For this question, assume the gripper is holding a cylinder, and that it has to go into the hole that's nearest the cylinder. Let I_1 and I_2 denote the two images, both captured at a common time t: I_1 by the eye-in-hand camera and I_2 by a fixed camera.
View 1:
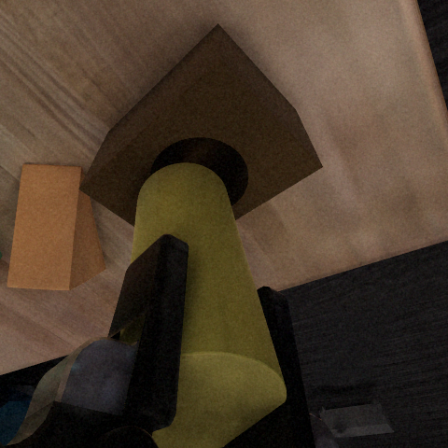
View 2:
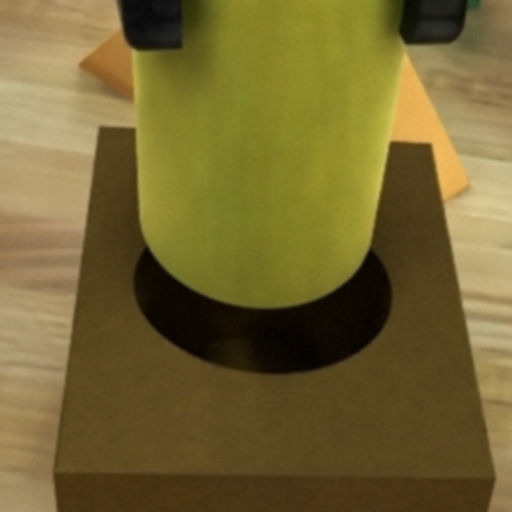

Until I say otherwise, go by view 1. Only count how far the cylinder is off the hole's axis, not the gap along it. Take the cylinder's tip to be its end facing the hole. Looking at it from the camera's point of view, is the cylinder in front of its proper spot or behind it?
behind
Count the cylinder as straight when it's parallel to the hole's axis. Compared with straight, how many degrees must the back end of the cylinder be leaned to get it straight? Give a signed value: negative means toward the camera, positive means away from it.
+9°
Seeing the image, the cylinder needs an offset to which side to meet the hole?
The right
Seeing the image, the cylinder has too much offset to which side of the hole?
The left
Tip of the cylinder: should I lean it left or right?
Right.
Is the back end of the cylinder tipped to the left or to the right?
right
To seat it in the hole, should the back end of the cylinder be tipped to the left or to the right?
left
